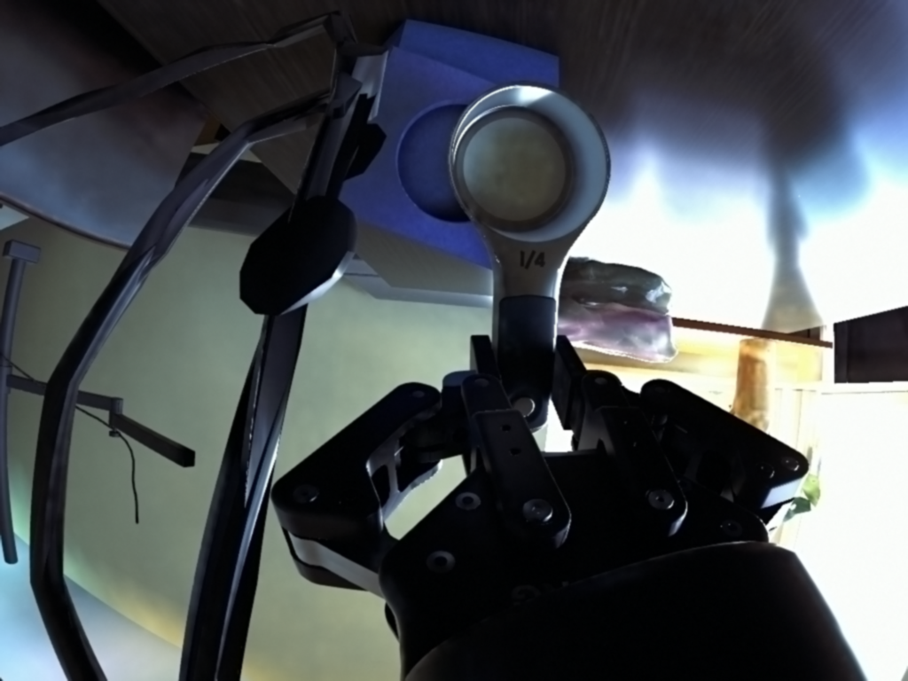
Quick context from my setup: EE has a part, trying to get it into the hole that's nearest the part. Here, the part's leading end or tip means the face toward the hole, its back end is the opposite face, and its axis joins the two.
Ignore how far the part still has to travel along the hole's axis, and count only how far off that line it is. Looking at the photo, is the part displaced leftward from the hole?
No
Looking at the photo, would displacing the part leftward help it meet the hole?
Yes
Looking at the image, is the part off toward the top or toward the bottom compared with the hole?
It's off toward the bottom of the image.
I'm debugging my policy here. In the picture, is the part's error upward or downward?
Downward
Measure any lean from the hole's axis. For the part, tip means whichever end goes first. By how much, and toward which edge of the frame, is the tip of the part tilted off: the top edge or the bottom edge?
2° toward the bottom edge
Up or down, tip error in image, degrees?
Down 2°
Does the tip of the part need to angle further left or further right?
Further right
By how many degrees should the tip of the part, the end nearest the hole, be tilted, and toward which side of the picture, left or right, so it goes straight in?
4° to the right
